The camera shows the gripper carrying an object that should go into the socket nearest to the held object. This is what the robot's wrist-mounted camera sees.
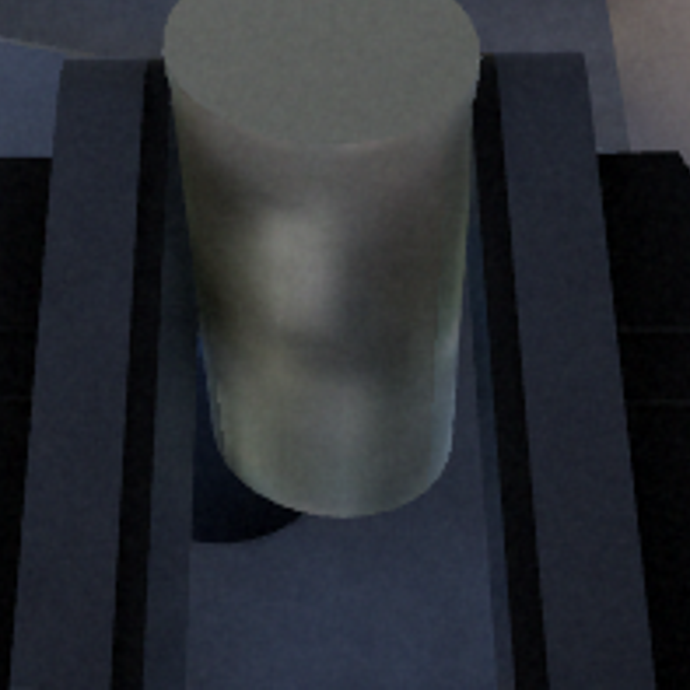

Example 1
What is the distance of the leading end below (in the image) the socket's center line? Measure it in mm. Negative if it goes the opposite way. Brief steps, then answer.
Leading end at (331, 430), socket at (212, 431)
Gap along the axis ≈ 36.2 mm
Pushed straight in, it lands at (334, 466)
Its miss has a component of 36.3 px down in the image
Scale that way ≈ 12.74 px/mm
Offset = 36.3 / 12.74 = 2.8 mm
Final answer: +2.8
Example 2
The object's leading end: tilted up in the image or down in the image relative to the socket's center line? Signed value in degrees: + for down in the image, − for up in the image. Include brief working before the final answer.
Leading end at (331, 430)
30 mm back along its center line: (325, 145)
If it were straight, that would be at (327, 386)
The difference has a component of 249.7 px up in the image
At about 17.67 px/mm, that's 249.7 / 17.67 = 14.1 mm
Its tail end leans asin(14.1 / 30) = 28° that way, so its leading end points down in the image
Final answer: +28
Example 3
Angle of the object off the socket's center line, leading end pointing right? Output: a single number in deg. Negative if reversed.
-1
